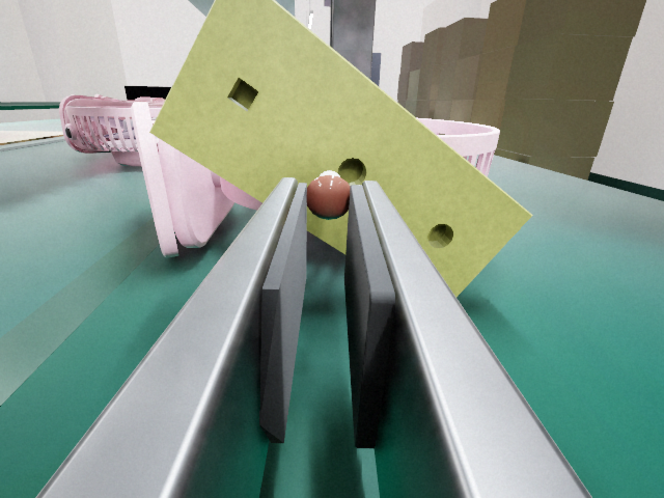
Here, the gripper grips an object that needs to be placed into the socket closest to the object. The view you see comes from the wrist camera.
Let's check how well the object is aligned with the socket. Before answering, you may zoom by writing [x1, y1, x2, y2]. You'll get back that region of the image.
[240, 120, 370, 250]
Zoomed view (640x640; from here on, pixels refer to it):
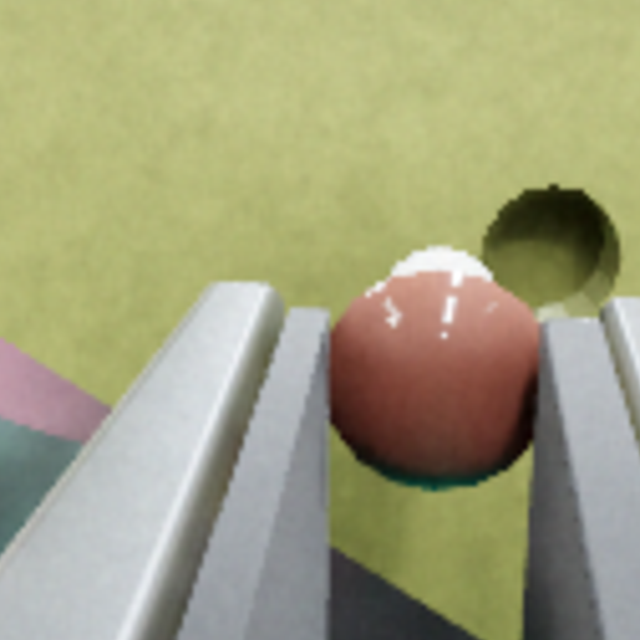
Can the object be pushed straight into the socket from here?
Not yet. Tilt the object's rear end 5° right and 13° toward the top of the picture, pivoting on its leading end. Shift the object 9.7 mm right and 2.1 mm toward the bottom of the picture. Then slide it straight in.
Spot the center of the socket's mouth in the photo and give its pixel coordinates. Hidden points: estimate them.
(551, 259)
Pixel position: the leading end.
(440, 304)
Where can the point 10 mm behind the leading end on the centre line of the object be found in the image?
(437, 389)
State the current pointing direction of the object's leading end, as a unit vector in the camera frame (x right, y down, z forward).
[0.01, -0.60, 0.80]
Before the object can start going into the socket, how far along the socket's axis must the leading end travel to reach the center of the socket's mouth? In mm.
Unclear from nearly end-on: about 20 to 33 mm. A side view would help.
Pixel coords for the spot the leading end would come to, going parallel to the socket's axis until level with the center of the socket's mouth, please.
(414, 231)
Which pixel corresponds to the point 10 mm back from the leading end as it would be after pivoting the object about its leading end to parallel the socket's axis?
(455, 346)
